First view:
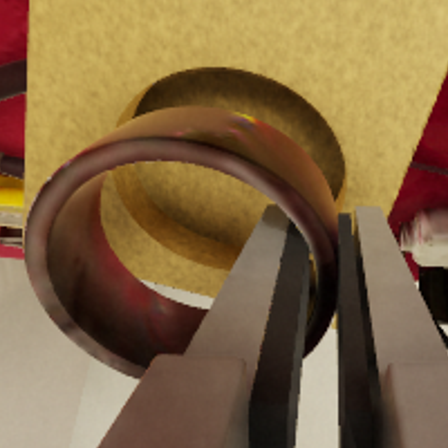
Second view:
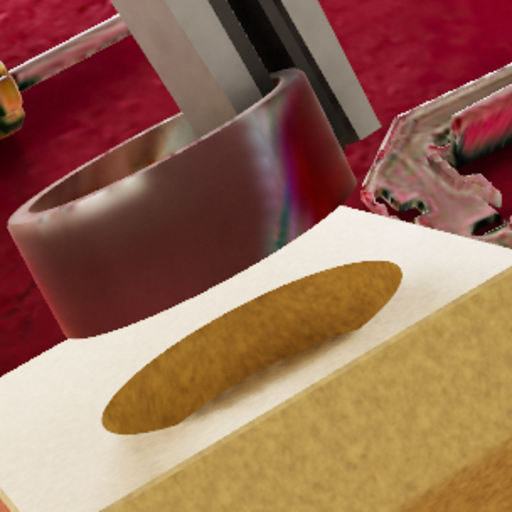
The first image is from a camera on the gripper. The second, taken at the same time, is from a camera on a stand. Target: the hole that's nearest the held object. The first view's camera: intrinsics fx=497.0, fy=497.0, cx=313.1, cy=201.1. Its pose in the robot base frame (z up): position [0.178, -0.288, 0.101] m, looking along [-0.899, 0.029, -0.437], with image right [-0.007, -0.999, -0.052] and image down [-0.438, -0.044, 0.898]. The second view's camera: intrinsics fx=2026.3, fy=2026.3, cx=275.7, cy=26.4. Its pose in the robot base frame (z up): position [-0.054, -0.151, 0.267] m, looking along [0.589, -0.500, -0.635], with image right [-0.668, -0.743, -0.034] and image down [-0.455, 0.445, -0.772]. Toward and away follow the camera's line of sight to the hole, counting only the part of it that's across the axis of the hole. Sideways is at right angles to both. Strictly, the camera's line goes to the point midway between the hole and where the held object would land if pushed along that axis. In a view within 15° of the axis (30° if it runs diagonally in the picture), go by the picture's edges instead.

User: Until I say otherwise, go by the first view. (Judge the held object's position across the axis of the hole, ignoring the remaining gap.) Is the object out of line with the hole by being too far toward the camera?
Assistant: No
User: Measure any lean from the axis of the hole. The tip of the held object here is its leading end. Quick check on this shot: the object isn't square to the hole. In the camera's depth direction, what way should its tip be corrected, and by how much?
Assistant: Toward the camera, 3°
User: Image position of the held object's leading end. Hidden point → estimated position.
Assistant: (209, 225)
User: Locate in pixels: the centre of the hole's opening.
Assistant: (228, 178)
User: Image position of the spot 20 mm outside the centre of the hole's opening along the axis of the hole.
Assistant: (204, 228)
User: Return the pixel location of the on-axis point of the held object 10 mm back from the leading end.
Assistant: (194, 253)
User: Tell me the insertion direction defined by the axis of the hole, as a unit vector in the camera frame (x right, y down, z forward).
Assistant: [0.04, -0.44, 0.90]
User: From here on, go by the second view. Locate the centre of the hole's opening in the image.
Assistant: (251, 343)
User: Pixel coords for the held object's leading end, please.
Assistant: (210, 255)
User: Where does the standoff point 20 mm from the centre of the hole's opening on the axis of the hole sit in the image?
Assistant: (187, 216)
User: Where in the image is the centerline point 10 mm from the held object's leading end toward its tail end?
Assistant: (177, 190)
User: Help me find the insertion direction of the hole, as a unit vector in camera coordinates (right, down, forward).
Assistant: [0.43, 0.89, 0.14]
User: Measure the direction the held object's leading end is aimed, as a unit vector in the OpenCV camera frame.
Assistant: [0.45, 0.89, 0.09]
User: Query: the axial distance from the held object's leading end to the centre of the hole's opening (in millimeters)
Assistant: 14.3
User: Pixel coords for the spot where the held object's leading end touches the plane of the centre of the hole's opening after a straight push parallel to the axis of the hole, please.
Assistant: (256, 347)
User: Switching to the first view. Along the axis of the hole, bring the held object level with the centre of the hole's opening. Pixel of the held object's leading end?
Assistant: (225, 190)
